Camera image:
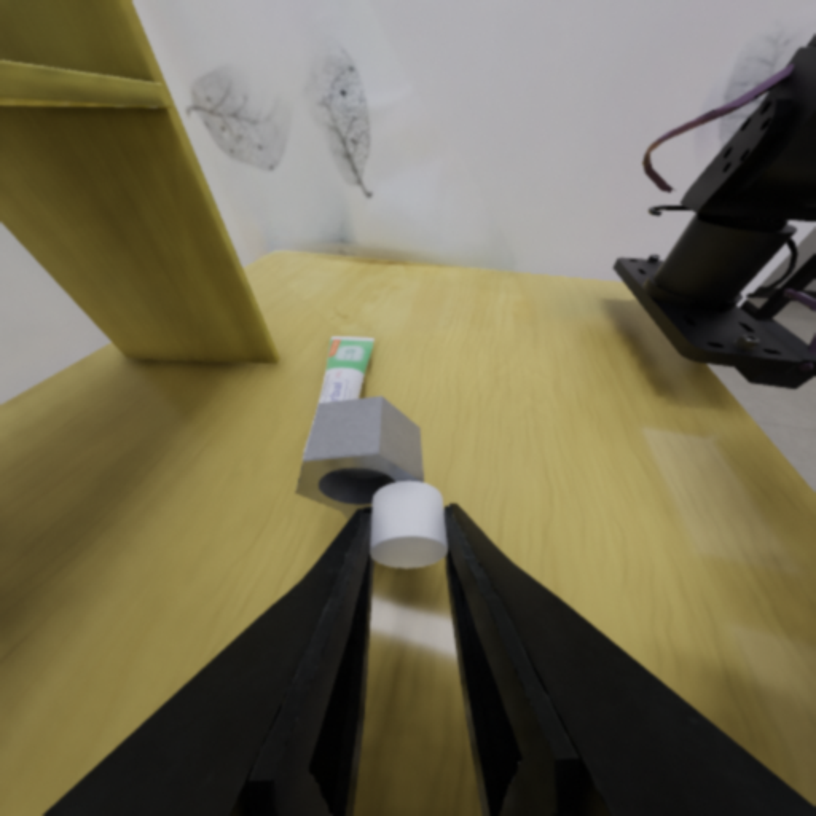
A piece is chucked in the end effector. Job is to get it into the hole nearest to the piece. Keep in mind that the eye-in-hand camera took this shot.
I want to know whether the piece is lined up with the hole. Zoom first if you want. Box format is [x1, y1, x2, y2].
[250, 400, 520, 670]
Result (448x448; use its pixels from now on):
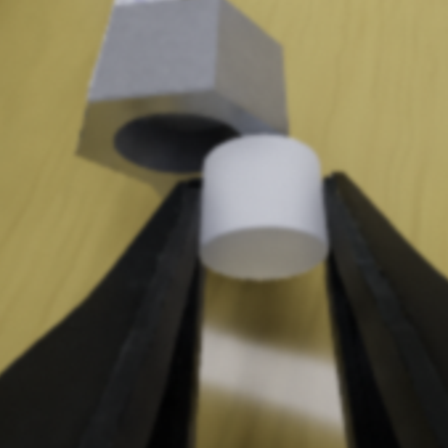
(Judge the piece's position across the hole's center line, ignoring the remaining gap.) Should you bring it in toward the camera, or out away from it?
In toward the camera
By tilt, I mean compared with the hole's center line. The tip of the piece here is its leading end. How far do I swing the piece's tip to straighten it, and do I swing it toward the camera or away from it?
6.6°, toward the camera
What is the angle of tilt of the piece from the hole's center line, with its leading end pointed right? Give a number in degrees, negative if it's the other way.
0.9
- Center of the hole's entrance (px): (180, 146)
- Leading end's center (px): (261, 167)
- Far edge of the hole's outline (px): (183, 173)
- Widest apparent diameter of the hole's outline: 132 px
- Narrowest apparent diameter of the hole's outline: 60 px
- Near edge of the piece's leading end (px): (266, 133)
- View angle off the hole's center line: 63.6°
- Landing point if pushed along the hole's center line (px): (261, 161)
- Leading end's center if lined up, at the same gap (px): (179, 153)
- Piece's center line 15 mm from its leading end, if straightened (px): (263, 241)
